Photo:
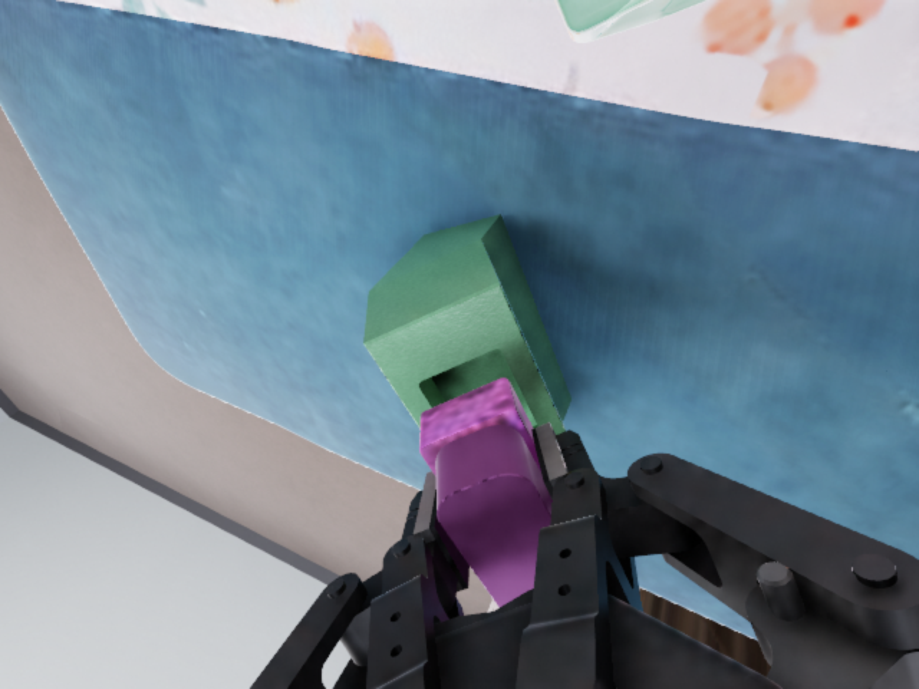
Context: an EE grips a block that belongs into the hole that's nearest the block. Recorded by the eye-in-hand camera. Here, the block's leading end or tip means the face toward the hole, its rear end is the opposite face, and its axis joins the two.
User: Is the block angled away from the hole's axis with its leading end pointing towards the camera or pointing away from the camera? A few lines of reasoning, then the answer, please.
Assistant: If it were straight, the block would be seen about 46° from end-on
It's seen about 41° from end-on
Its rear end leans 46 - 41 = 5° towards the camera, so its leading end points away from the camera
So: Away

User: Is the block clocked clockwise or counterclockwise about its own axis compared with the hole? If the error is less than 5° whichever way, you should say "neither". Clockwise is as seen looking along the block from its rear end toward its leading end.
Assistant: neither

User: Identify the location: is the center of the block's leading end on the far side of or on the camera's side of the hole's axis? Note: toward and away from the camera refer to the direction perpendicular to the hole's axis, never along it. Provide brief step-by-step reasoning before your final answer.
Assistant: Leading end at [499, 461], hole at [490, 424]
Gap along the axis ≈ 27.5 mm
Pushed straight in, it lands at [487, 412]
Its miss has a component of 11.8 px towards the camera
Scale that way ≈ 1.87 px/mm
Offset = 11.8 / 1.87 = 6.3 mm
So: Camera's side

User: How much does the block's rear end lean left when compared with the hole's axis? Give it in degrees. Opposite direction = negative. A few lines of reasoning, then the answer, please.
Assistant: Leading end at [499, 461]
30 mm back along its center line: [511, 525]
If it were straight, that would be at [516, 530]
The difference has a component of 3.8 px left
At about 3.25 px/mm, that's 3.8 / 3.25 = 1.2 mm
Its rear end leans asin(1.2 / 30) = 2° that way, so its leading end points right
So: +2

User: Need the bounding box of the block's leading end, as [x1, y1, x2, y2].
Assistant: [418, 375, 571, 532]

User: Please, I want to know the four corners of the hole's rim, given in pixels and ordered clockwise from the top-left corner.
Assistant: [416, 383], [499, 347], [554, 459], [482, 488]

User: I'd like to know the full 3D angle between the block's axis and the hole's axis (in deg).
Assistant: 5°
